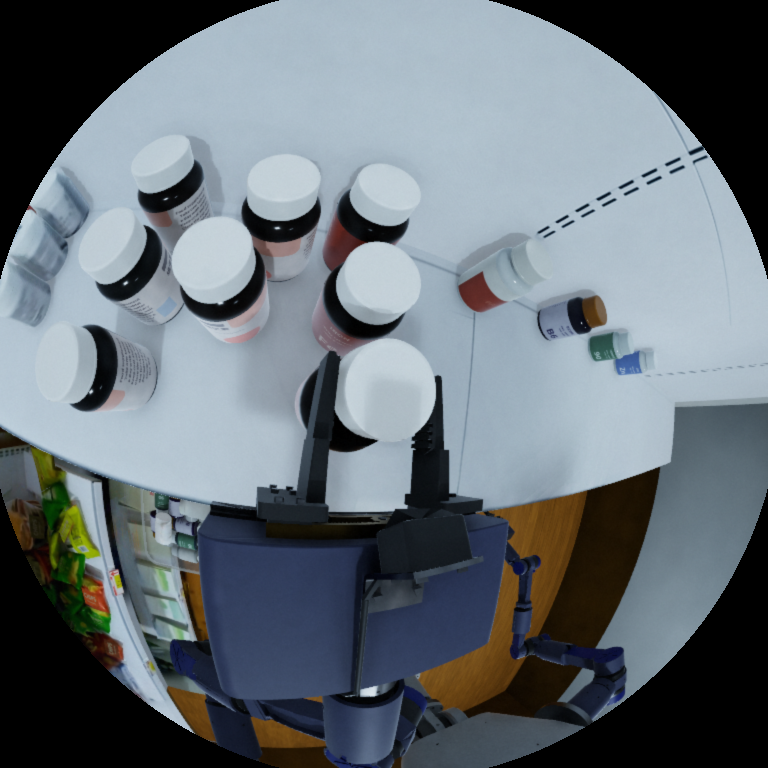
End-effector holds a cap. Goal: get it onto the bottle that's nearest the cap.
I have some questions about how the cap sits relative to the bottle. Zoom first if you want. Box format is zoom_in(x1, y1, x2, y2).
zoom_in(290, 310, 460, 480)
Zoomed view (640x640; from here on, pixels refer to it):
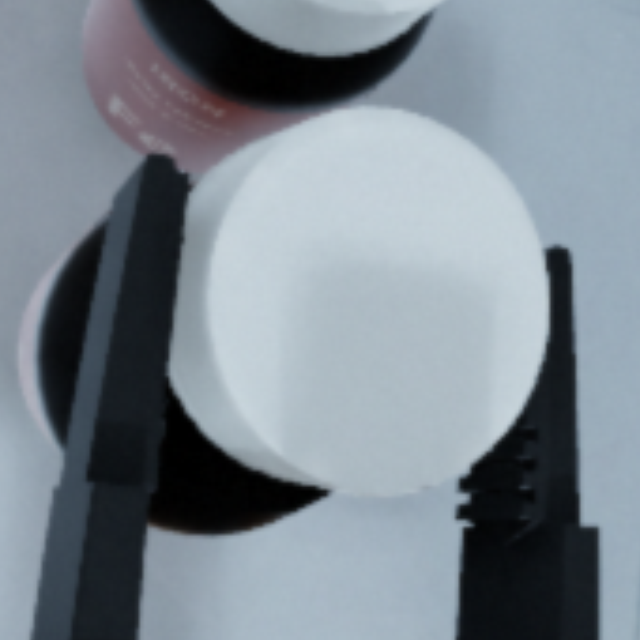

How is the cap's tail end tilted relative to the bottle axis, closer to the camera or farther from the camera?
Farther

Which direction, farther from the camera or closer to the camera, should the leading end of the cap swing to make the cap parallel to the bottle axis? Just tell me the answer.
Farther

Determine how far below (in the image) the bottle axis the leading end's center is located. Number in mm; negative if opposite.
-7.3

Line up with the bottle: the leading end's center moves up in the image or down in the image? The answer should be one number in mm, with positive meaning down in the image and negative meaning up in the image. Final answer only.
7.3

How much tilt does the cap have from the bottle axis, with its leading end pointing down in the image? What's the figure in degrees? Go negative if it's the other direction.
0

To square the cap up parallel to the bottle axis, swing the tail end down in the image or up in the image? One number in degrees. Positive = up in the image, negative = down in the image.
0

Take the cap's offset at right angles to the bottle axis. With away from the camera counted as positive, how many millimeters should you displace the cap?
-7.9 mm

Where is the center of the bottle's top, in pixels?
(265, 362)

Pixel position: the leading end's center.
(327, 305)

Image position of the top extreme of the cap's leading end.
(321, 129)

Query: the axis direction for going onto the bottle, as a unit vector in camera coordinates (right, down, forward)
[-0.35, 0.06, 0.93]

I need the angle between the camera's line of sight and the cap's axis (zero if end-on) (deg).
24

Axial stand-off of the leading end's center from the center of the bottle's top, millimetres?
3.7 mm

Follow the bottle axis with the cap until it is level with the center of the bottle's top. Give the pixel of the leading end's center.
(318, 306)

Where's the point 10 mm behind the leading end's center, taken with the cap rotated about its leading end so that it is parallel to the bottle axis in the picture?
(353, 302)

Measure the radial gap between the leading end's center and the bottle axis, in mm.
10.8
